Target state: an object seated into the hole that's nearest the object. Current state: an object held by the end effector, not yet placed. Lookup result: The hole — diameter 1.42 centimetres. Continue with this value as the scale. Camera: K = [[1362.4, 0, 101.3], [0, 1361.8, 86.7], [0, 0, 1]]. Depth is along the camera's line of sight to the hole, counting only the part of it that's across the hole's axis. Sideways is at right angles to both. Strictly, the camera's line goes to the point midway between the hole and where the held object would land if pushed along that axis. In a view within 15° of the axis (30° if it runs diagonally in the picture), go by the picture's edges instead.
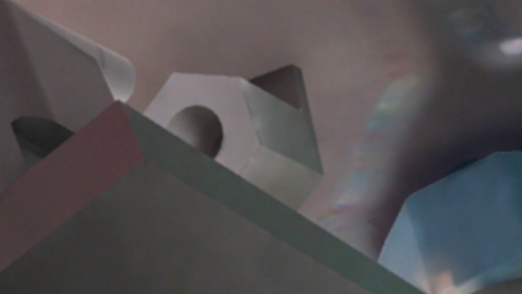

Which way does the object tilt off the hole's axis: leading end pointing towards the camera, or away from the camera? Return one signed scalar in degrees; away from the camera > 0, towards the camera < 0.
1

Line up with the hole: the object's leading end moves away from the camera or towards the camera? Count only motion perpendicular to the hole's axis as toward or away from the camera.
towards

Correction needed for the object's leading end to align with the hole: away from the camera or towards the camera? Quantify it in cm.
towards, 0.74 cm

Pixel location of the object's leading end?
(113, 83)

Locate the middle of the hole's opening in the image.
(192, 138)

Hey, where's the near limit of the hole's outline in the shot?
(219, 150)

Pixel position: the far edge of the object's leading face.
(93, 73)

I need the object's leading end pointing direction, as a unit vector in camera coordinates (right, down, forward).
[0.53, 0.24, 0.81]

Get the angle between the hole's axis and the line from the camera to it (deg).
32°

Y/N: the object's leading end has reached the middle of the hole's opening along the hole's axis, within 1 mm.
no

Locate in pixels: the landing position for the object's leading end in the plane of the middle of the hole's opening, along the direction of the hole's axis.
(172, 110)
